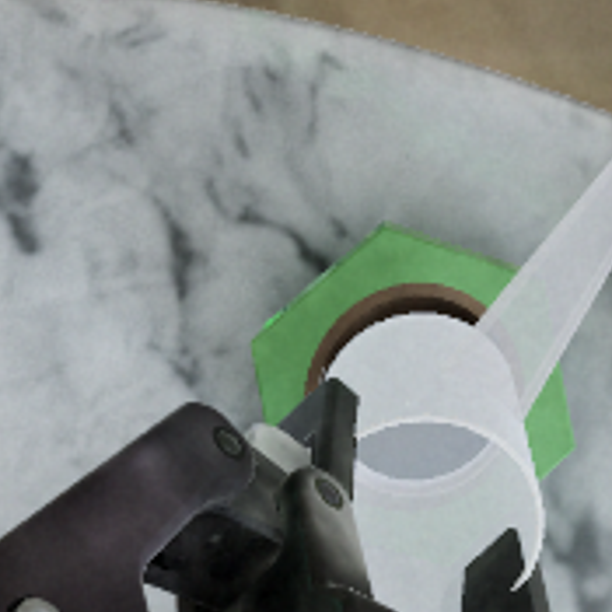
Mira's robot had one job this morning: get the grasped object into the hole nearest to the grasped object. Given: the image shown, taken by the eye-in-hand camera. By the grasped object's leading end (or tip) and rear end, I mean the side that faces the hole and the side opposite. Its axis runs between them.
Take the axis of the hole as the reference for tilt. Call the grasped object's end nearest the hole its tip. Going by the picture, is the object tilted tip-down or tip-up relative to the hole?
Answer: tip-up

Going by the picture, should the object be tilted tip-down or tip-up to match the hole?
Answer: tip-down

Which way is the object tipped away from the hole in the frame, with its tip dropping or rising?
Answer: rising
